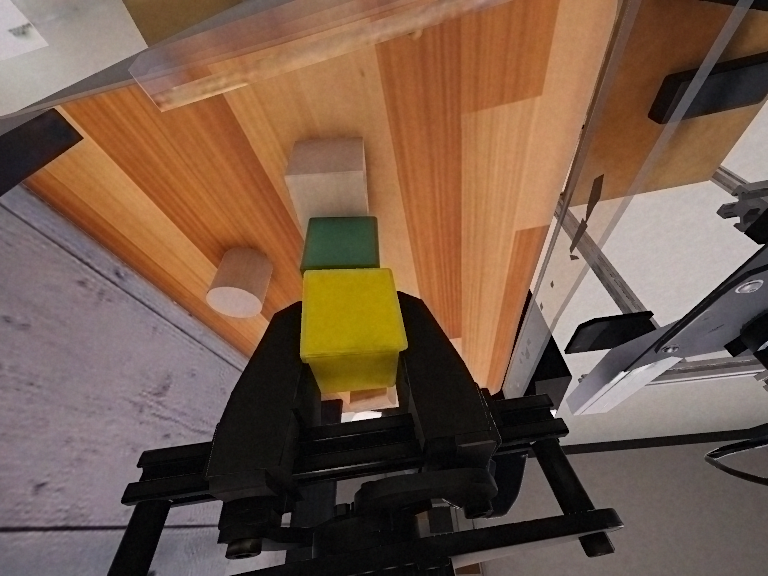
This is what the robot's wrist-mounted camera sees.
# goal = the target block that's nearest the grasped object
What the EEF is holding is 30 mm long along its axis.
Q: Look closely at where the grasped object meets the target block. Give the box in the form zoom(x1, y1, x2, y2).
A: zoom(230, 240, 420, 430)
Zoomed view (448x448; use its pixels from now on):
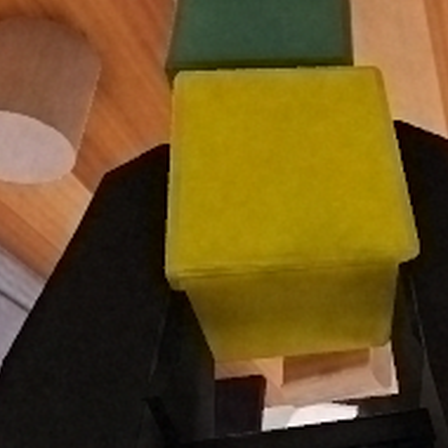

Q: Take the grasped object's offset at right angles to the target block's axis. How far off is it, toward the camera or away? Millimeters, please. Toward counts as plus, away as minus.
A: +4.3 mm

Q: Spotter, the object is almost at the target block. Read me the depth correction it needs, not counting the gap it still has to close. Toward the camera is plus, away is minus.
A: -4.3 mm

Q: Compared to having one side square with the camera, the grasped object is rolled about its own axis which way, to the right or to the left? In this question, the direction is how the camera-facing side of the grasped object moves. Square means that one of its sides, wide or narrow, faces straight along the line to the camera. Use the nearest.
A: right

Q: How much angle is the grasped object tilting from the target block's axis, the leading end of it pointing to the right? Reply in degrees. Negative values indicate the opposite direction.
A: -5

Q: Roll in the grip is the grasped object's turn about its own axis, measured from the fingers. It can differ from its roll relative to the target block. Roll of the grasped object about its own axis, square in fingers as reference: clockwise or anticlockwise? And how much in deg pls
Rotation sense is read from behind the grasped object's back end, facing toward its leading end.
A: clockwise, 5°

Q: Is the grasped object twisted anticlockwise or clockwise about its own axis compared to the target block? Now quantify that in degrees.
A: clockwise, 5°
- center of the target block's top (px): (267, 128)
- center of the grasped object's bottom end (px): (279, 127)
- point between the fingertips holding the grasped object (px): (286, 185)
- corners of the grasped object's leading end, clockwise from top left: (173, 67), (382, 61), (362, 174), (191, 184)
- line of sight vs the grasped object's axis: 51°
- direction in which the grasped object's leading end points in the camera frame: [-0.14, -0.76, 0.63]
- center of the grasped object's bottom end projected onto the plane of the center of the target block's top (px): (280, 111)
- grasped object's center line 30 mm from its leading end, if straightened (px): (271, 315)
